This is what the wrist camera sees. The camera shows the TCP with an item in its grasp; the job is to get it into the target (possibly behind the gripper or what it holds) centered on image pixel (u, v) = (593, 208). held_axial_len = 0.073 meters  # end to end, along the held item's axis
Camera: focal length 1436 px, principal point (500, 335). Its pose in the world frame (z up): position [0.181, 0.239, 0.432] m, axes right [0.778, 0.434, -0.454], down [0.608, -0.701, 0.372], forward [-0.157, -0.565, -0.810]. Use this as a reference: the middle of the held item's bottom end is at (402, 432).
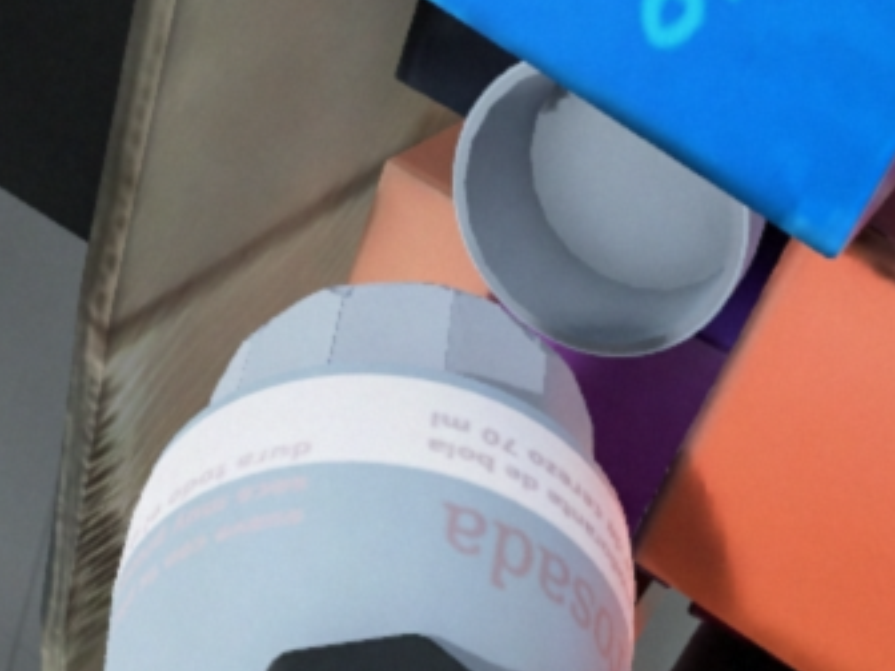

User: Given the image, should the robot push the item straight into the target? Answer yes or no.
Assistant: No. Swing the item's rear end 24.3° left and 11.4° up in the image, pivoting on its leading end. Shift the item 0.0069 m left and 0.0047 m up in the image. Then push it straight in.
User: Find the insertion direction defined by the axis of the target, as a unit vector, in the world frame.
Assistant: [0.00, 0.00, -1.00]
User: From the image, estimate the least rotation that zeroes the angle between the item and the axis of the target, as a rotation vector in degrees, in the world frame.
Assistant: [2, -27, 0]
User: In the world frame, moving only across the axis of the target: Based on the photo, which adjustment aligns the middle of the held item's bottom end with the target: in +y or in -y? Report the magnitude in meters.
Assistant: +y, 0.0007 m
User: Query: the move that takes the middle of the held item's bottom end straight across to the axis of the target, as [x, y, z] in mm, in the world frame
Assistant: [-8.4, 0.7, 0.0]
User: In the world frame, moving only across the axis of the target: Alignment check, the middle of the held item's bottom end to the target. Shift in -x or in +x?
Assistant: -x
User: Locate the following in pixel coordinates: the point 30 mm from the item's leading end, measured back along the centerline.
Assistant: (376, 614)
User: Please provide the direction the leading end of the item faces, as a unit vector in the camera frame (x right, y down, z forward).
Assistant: [0.04, -0.59, 0.81]
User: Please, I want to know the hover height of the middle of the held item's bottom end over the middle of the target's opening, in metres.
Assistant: 0.0739 m
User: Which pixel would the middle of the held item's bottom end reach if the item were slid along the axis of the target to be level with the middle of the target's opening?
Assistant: (631, 241)
